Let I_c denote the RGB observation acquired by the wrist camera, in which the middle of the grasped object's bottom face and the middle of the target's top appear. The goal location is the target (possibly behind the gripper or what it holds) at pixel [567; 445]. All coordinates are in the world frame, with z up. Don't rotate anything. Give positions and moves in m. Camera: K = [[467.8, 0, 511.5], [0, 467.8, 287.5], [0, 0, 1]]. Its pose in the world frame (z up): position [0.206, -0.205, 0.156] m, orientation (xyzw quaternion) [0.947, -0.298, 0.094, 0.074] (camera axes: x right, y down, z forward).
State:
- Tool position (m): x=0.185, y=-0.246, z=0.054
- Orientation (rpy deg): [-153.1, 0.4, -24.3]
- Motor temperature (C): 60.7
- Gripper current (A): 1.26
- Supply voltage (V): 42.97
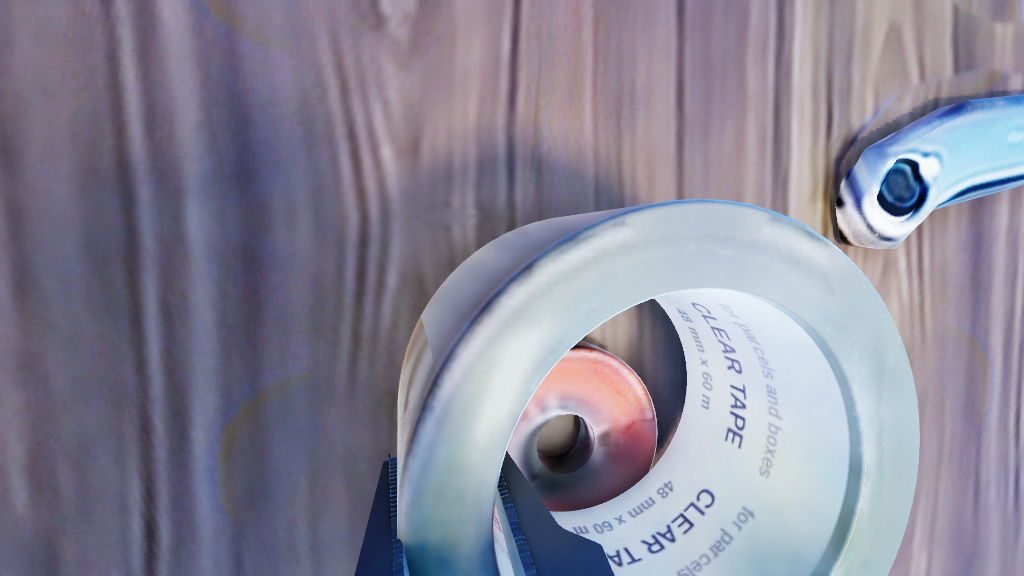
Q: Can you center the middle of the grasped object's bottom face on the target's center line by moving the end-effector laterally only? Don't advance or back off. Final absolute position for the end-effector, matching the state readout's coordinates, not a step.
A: x=0.172, y=-0.260, z=0.054

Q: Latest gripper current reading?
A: 1.26 A

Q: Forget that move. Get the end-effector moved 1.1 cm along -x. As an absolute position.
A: x=0.174, y=-0.246, z=0.054
